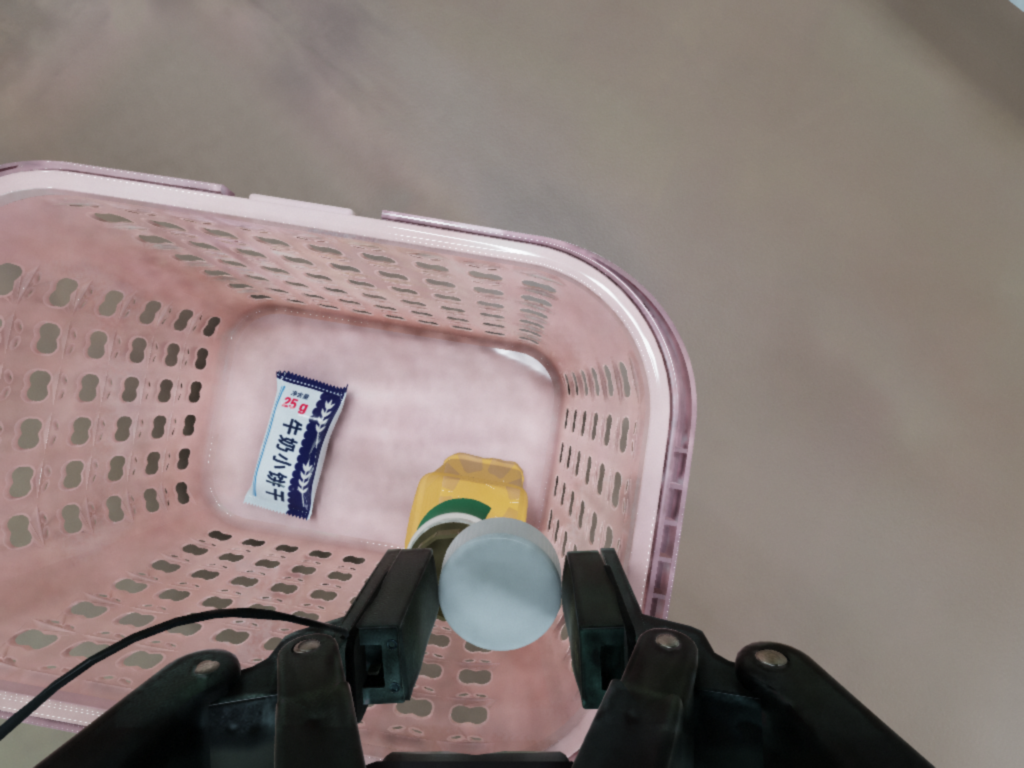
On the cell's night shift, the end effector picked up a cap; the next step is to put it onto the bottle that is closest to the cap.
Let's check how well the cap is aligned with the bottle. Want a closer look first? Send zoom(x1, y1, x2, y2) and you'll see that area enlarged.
zoom(350, 418, 700, 768)
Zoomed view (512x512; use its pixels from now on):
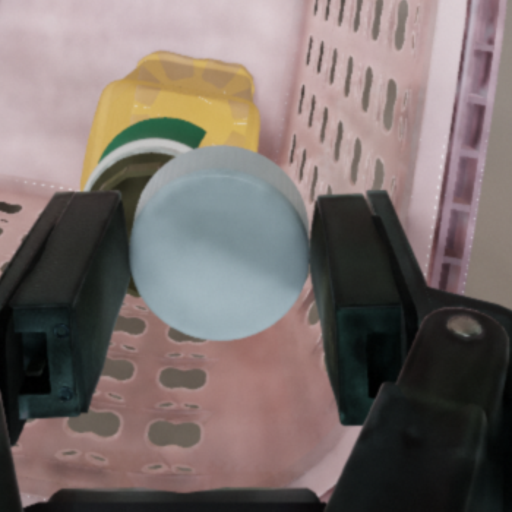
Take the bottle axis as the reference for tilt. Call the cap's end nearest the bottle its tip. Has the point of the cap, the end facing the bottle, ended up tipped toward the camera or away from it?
Toward the camera
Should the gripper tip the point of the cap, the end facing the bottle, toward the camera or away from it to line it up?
Away from it
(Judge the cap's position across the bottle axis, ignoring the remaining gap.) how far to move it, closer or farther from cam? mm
farther, 15.2 mm
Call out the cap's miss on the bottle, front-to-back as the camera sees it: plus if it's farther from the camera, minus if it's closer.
-15.2 mm
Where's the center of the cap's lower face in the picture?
[221, 228]
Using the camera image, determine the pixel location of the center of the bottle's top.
[147, 233]
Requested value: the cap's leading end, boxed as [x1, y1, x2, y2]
[134, 144, 308, 309]
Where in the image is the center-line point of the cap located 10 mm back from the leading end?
[219, 251]
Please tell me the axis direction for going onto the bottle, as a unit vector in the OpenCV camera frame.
[0.01, 0.03, 1.00]
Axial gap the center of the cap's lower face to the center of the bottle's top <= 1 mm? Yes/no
No
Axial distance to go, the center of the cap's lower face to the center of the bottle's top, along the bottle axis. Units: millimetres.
26.6 mm
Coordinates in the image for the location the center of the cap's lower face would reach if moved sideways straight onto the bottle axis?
[131, 275]
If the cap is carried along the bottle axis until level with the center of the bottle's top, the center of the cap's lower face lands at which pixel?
[224, 192]
